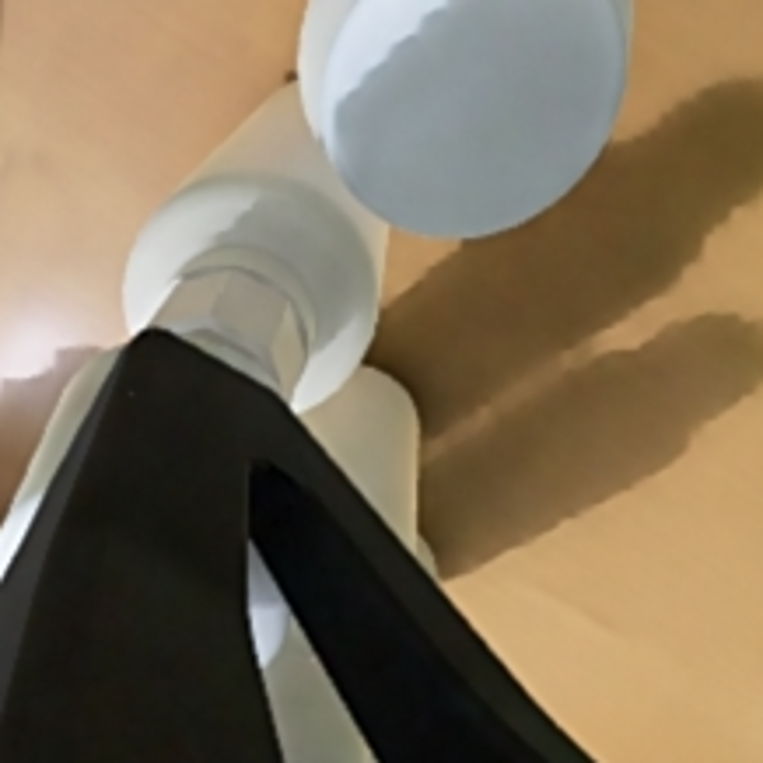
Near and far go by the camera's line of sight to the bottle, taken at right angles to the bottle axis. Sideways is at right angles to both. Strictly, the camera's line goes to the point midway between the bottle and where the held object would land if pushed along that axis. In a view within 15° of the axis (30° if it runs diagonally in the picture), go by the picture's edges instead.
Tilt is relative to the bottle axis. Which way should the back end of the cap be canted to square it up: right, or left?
It should be canted left.
